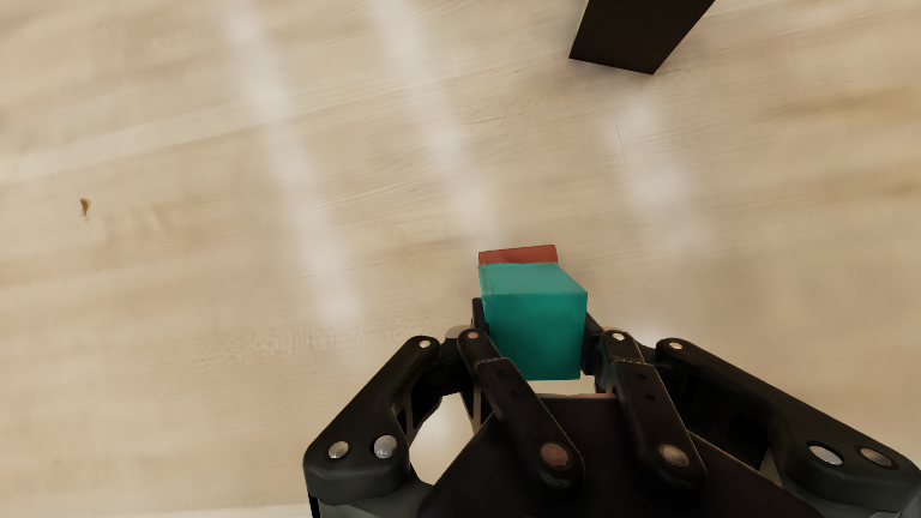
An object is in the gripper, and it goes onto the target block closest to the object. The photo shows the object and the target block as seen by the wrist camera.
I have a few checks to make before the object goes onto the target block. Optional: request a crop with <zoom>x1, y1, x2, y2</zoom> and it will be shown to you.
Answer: <zoom>410, 240, 580, 410</zoom>
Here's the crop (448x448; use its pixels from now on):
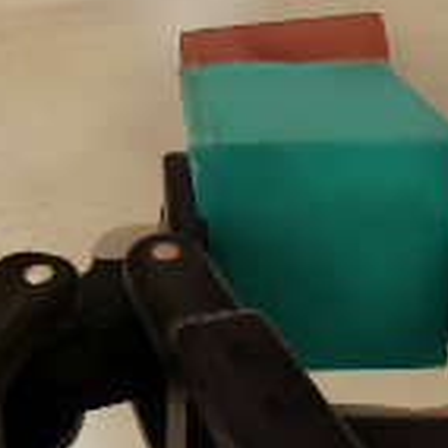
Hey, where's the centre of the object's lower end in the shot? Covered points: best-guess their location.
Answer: (280, 156)
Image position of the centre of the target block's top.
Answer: (289, 122)
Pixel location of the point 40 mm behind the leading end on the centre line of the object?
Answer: (319, 245)
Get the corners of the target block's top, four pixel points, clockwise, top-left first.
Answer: (176, 30), (384, 9), (406, 218), (196, 233)
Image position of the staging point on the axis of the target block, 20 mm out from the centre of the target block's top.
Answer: (296, 129)
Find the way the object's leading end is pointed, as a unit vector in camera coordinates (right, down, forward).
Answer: [0.01, -0.26, 0.96]
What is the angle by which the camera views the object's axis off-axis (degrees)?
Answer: 25°
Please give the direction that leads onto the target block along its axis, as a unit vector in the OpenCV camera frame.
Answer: [0.12, 0.01, 0.99]
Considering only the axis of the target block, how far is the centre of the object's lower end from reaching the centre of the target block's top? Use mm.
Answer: Can't tell exactly when looking along the axis: probably 0 to 18 mm. A side view would settle it.
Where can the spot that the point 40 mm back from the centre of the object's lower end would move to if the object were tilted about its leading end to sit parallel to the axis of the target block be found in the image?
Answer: (294, 184)
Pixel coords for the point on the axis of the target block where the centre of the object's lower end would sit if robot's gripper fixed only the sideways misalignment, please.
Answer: (294, 127)
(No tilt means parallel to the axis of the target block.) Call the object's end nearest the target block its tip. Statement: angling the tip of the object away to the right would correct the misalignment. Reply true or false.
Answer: true
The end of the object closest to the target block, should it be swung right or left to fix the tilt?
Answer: It should be swung right.
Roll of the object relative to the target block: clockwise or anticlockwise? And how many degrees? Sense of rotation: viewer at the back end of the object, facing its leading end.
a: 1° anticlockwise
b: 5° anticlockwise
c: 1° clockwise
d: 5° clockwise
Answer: d
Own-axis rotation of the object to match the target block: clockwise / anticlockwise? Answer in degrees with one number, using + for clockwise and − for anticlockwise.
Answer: -5
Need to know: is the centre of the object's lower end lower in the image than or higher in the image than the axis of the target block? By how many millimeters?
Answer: Lower, 6.5 mm
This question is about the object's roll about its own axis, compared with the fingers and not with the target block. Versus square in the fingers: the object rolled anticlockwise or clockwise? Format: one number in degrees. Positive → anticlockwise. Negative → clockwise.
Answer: 2
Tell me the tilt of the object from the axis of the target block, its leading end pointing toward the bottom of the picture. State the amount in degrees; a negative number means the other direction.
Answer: -16
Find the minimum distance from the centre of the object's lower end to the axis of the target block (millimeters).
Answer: 7.2 mm
